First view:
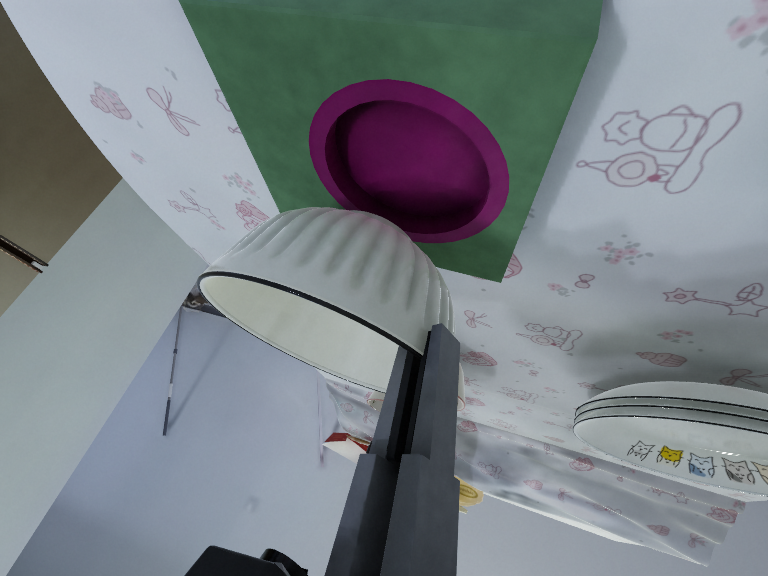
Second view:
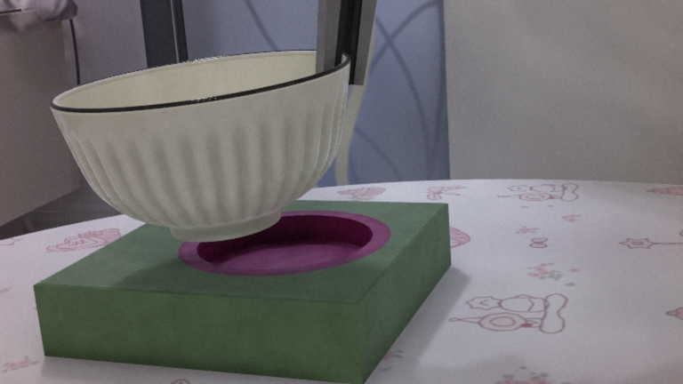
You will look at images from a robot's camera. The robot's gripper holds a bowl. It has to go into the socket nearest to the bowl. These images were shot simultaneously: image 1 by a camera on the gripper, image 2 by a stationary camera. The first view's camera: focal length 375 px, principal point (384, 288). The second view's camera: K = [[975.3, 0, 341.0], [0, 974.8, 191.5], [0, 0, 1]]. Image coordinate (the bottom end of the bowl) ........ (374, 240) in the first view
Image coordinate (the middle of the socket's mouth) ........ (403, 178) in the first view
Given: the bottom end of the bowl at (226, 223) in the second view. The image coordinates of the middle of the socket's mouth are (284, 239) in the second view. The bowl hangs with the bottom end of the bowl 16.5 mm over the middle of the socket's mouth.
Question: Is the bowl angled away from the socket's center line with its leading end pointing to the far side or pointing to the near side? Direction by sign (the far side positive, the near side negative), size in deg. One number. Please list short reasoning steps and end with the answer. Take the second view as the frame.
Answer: If it were straight, the bowl would be seen about 74° from end-on
It's seen about 74° from end-on
Its rear end leans 74 - 74 = 0°
Answer: 0

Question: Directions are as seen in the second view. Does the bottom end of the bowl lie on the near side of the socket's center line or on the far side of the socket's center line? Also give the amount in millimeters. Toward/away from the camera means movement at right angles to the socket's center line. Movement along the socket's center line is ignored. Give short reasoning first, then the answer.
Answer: The second view: leading end at (226, 223), socket at (284, 239)
The first view: leading end at (374, 240), socket at (403, 178)
Let g be the gap along the axis, d the offset away from the second view's camera, and s the offset to the right in the second view
s ≈ -24.3 mm
In the second view it looks 9.2 mm out along the axis: 0.96 g + 0.29 d + 0.01 s = 9.2
In the first view it looks -1.6 mm across the axis (right is positive): -0.71 d + 0.71 s = -1.6
Solving: g = 16.5 mm, d = -22.0 mm
Answer: 22.0 mm to the near side

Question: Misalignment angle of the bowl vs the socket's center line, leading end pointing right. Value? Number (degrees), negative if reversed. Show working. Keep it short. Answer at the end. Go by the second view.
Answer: Leading end at (226, 223)
50 mm back along its center line: (206, 106)
If it were straight, that would be at (213, 105)
The difference has a component of 6.7 px left
At about 2.48 px/mm, that's 6.7 / 2.48 = 2.7 mm
Its rear end leans asin(2.7 / 50) = 3° that way, so its leading end points right
Answer: 3
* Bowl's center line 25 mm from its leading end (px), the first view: (355, 280)
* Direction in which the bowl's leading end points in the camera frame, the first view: [0.36, -0.84, 0.40]
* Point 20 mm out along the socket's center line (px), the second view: (280, 196)
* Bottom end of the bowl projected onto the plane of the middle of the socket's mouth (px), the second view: (230, 261)
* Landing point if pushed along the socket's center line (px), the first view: (384, 216)

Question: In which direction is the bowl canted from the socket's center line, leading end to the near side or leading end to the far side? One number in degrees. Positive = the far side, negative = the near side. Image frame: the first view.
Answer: -3

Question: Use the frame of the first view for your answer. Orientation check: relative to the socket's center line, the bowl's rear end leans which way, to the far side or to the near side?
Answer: Far side
